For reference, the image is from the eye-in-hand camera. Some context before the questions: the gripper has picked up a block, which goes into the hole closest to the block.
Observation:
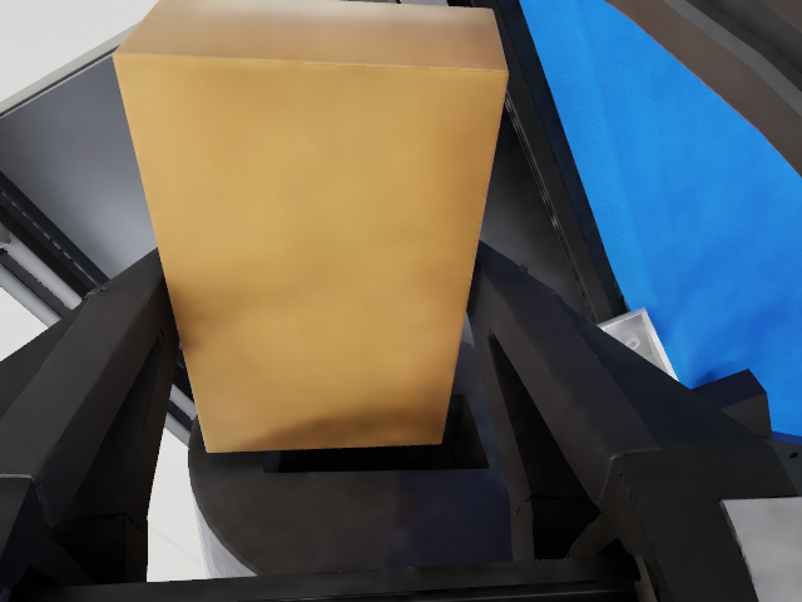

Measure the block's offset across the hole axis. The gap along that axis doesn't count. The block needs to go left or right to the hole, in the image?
Right

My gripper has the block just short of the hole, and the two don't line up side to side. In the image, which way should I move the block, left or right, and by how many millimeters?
Right, 15 mm

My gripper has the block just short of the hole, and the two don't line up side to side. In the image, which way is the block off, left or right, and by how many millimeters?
Left, 15 mm

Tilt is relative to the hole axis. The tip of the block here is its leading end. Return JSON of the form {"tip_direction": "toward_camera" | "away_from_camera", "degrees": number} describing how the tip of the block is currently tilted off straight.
{"tip_direction": "away_from_camera", "degrees": 5}

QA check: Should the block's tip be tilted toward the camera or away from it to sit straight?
The tip should be tilted 5° toward the camera.

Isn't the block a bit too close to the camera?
Yes

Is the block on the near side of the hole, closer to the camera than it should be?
Yes
